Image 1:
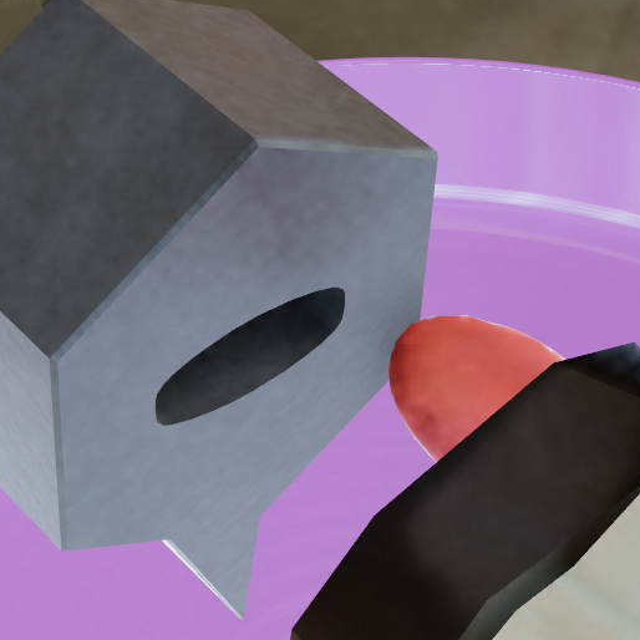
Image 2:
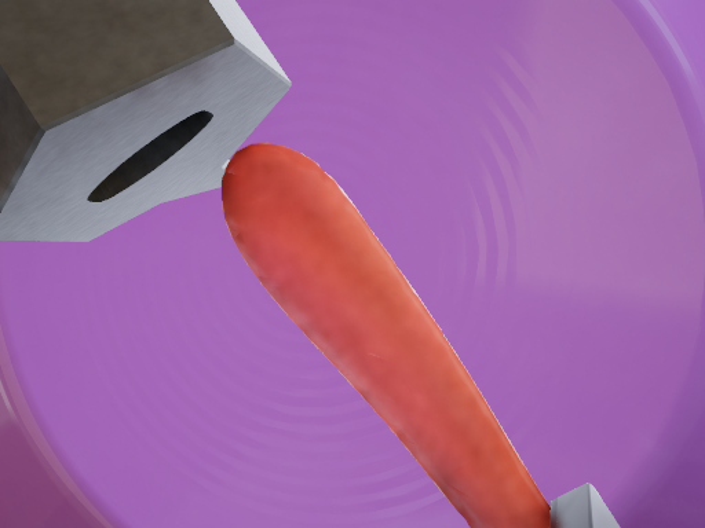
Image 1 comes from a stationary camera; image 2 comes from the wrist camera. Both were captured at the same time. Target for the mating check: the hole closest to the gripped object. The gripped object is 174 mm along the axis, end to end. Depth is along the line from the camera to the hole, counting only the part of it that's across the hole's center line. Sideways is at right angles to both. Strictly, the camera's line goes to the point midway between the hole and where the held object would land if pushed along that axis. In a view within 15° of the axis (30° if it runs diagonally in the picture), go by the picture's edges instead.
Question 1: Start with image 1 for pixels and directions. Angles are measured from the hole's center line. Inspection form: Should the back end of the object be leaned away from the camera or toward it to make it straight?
The back end should be leaned 5° toward the camera.

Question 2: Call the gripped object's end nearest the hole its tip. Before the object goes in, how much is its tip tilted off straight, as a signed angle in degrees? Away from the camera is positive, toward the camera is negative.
-5°

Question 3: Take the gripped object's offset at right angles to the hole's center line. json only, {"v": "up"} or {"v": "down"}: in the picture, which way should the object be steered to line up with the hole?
{"v": "down"}

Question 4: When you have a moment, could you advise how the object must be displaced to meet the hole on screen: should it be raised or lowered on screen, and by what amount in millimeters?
Lowered, 12.8 mm

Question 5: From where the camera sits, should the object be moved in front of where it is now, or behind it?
in front

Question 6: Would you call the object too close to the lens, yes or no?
No

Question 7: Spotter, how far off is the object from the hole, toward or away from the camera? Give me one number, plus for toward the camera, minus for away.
-5.5 mm

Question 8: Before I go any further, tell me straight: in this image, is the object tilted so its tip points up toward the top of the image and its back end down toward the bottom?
Yes
